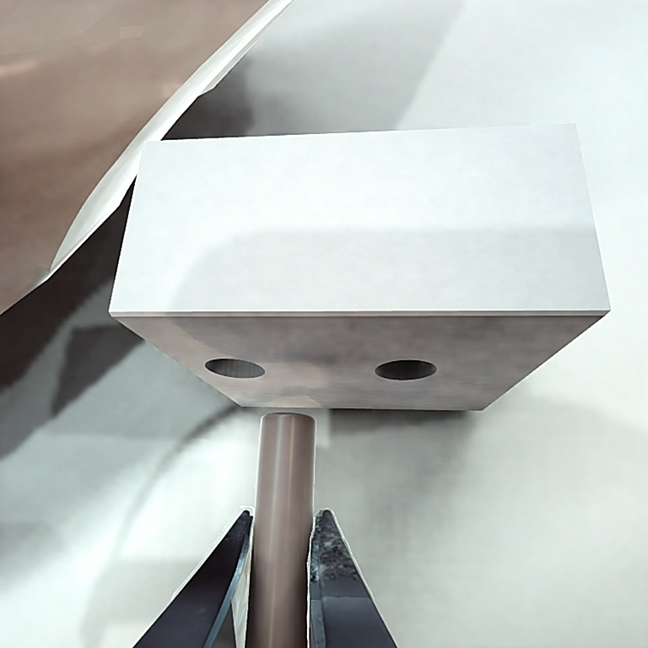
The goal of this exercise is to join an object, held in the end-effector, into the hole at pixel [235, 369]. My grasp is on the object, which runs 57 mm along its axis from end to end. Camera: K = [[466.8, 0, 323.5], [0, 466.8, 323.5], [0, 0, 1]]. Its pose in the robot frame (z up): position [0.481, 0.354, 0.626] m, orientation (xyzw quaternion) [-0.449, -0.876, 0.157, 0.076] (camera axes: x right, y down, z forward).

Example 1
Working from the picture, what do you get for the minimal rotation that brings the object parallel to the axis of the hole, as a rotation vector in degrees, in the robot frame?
[0, 0, -1]
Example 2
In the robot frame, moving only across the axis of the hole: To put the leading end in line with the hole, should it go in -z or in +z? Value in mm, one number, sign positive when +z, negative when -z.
-4
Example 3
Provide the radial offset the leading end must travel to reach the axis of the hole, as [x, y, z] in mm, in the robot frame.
[7.6, -11.4, -4.2]
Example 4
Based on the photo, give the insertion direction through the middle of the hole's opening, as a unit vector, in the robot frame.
[-0.83, -0.56, 0.00]
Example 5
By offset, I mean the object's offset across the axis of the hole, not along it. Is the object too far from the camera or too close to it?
Too close to the camera, by 6 mm.
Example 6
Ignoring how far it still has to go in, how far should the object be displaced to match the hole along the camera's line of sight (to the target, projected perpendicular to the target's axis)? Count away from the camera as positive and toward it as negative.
+6 mm
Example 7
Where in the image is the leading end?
[288, 418]
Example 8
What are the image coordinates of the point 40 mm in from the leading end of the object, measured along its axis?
[278, 630]
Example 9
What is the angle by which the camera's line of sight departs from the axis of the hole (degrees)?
76°
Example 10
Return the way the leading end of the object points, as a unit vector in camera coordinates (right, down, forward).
[0.02, -0.94, 0.34]
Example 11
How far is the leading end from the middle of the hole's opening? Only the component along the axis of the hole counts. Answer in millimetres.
12 mm
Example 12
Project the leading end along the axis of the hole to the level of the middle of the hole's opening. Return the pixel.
[292, 366]
